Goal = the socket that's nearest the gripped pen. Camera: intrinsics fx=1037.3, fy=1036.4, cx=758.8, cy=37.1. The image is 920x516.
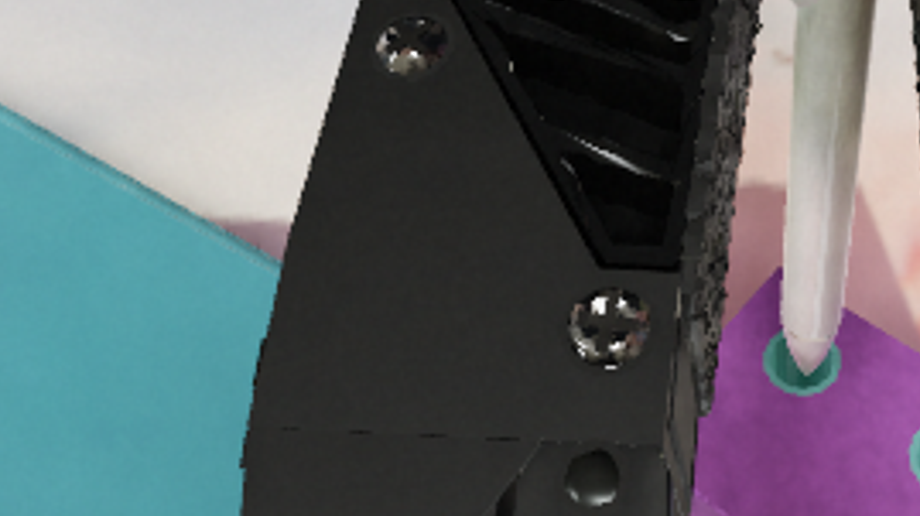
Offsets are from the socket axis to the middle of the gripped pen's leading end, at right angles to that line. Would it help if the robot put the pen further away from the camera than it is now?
Yes

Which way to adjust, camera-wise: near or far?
Far.

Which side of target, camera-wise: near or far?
Near.

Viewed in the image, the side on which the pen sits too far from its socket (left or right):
Right
